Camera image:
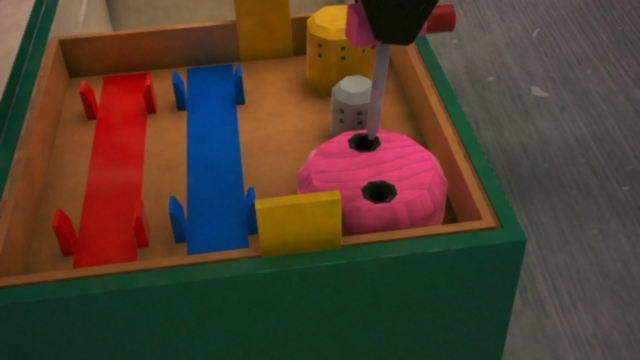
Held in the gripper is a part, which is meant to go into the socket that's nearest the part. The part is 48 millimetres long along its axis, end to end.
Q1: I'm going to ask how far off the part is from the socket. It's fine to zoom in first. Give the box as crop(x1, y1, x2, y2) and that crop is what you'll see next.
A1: crop(320, 50, 460, 190)
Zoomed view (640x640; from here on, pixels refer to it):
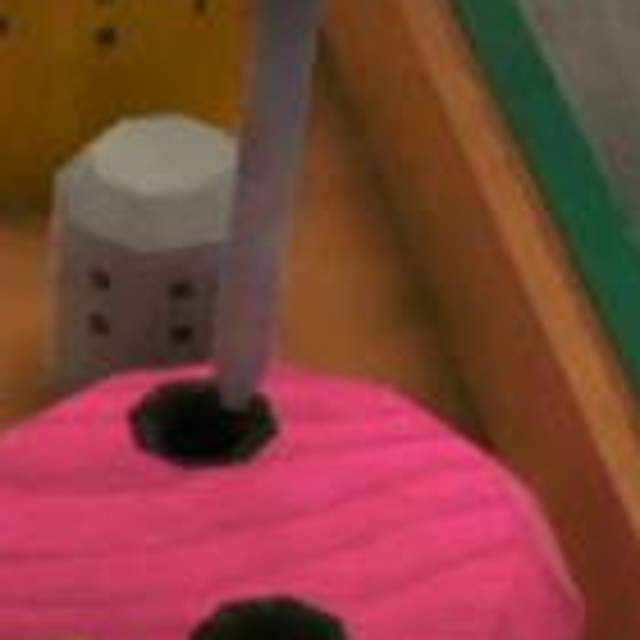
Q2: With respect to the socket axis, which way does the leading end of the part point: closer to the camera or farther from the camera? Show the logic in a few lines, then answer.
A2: If it were straight, the part would be seen about 53° from end-on
It's seen about 50° from end-on
Its top leans 53 - 50 = 3° closer to the camera, so its leading end points farther from the camera
So: Farther
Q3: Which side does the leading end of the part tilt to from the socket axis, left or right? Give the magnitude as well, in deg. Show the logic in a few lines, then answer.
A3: Leading end at [234, 405]
30 mm back along its center line: [283, 43]
If it were straight, that would be at [241, 26]
The difference has a component of 42.2 px right
At about 15.91 px/mm, that's 42.2 / 15.91 = 2.7 mm
Its top leans asin(2.7 / 30) = 5° that way, so its leading end points left
So: 5° left
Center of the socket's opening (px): [202, 422]
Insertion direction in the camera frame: [0.03, 0.76, 0.65]
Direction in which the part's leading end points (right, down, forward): [-0.05, 0.72, 0.69]
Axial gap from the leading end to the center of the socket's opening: 0.9 mm
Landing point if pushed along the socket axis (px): [234, 415]
